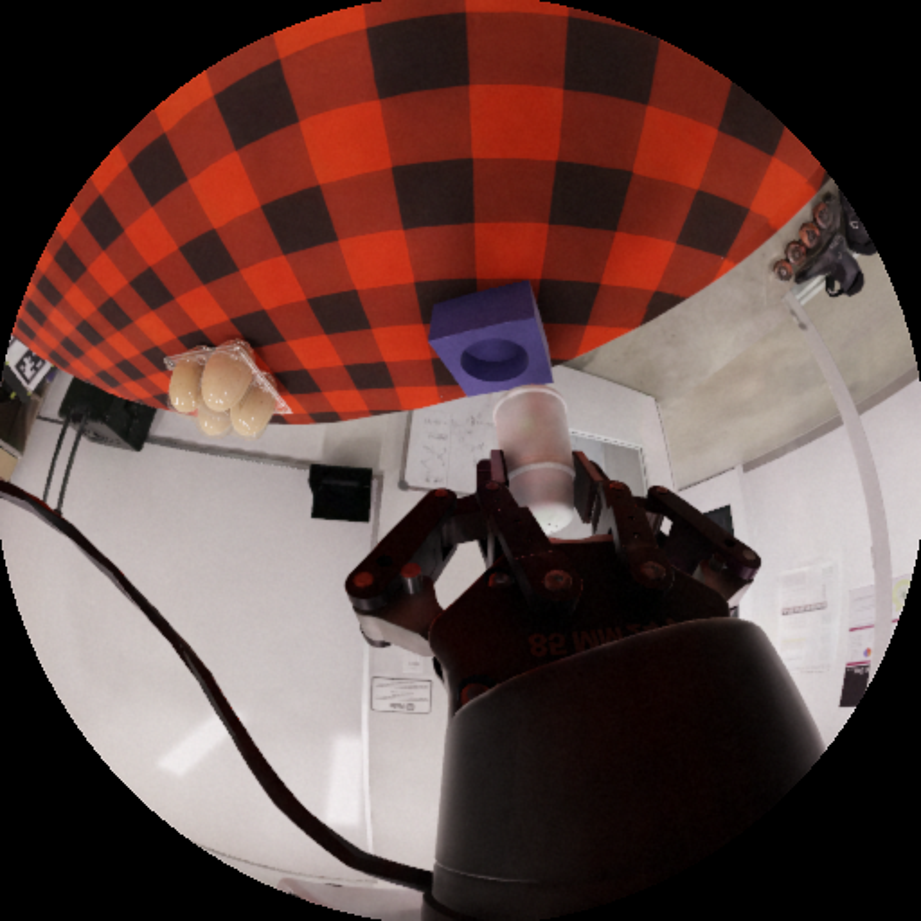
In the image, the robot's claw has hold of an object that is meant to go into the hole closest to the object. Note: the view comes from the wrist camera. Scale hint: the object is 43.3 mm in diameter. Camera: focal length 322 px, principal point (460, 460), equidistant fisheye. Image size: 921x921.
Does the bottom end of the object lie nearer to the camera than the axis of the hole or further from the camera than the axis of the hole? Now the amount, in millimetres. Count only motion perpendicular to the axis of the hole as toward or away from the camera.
4.0 mm nearer

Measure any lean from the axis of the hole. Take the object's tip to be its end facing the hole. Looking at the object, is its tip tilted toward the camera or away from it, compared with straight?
away

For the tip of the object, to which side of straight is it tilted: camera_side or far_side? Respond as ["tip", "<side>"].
["tip", "far_side"]

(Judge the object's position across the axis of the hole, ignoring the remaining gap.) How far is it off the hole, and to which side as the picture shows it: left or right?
20.3 mm to the right

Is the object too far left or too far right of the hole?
right

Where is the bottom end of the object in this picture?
(529, 410)

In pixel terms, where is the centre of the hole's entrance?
(494, 361)

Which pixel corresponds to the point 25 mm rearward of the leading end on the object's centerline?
(534, 444)

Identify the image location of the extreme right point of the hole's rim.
(529, 360)

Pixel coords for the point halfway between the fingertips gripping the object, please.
(535, 464)

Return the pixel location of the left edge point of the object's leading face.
(492, 412)

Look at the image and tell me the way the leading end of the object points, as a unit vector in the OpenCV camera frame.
[0.02, -0.84, 0.55]

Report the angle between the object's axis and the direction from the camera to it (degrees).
49

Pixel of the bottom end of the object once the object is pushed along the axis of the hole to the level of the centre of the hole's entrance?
(525, 356)
